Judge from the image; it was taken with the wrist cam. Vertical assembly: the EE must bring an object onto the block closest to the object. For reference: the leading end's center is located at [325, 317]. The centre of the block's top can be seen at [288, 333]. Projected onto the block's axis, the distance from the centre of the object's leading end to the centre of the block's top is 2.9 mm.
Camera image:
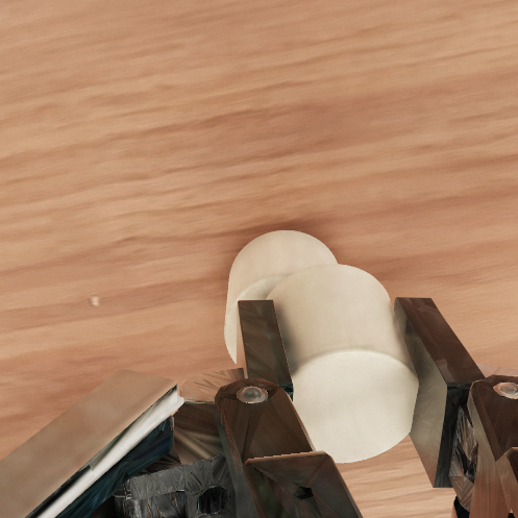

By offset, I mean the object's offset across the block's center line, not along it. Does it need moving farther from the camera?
Yes.
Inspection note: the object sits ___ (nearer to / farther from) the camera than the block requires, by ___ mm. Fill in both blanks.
Nearer to, 4.2 mm
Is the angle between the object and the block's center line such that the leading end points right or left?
left
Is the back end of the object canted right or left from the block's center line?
right
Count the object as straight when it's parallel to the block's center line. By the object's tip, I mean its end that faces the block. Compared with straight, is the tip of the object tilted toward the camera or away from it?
The tip is tilted 10° toward the camera.
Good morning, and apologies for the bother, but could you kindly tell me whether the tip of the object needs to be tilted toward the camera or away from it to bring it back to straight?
Away
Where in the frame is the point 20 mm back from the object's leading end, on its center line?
[339, 376]
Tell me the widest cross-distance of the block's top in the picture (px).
128
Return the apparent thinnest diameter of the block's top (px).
113
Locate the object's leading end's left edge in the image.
[259, 327]
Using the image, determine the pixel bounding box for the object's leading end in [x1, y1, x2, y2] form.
[259, 262, 390, 368]
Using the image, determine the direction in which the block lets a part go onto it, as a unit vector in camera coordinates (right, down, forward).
[0.04, -0.40, 0.91]
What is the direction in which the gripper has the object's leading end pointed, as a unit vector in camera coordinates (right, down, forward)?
[-0.03, -0.55, 0.83]
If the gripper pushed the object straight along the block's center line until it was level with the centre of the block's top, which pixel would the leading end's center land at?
[324, 312]
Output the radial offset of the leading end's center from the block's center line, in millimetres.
9.6
